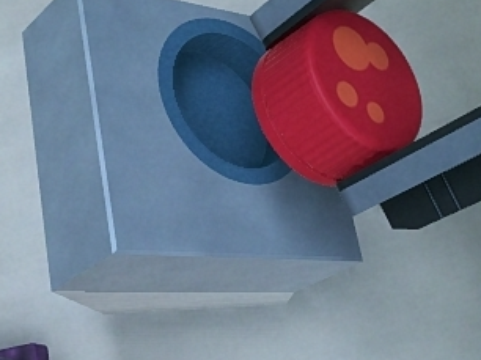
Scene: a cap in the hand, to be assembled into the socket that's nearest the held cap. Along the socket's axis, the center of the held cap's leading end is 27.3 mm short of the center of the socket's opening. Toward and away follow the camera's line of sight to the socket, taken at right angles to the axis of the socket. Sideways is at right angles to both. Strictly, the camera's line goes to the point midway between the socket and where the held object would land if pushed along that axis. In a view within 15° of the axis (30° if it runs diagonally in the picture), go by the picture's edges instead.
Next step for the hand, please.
Move the cap 11.3 mm up in the image and 13.8 mm away from the camera. Then push it straight in.
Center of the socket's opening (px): (234, 99)
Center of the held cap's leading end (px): (312, 114)
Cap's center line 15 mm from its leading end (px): (367, 79)
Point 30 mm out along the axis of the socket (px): (325, 35)
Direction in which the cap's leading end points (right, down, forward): [-0.59, 0.40, 0.70]
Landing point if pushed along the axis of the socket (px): (226, 168)
